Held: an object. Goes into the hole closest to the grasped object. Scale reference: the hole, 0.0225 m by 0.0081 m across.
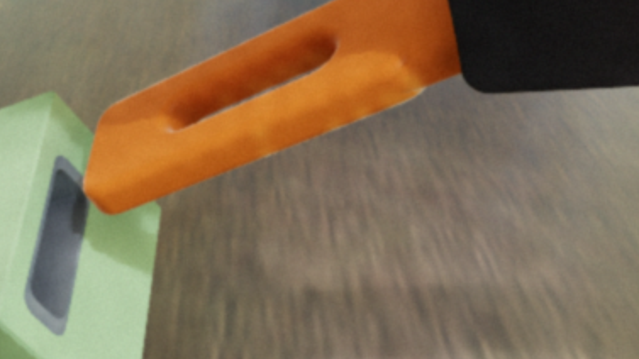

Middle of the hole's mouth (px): (60, 240)
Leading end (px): (97, 164)
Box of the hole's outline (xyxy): [28, 163, 88, 324]
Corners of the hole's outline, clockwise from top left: (58, 163), (88, 195), (62, 324), (28, 293)
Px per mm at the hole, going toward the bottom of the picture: 7.1
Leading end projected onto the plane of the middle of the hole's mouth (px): (67, 173)
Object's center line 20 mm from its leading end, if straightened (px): (217, 128)

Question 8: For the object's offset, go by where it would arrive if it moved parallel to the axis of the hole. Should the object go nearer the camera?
Yes

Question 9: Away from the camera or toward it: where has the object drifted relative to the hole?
Away from it

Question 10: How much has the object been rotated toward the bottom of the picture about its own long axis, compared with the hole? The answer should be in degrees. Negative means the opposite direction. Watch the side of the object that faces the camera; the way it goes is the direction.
-6

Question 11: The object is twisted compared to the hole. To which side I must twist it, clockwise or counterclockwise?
Counterclockwise

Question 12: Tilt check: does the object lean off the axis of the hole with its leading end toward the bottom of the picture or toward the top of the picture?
Down

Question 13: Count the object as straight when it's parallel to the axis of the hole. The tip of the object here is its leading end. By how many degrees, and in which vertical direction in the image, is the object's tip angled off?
6° down
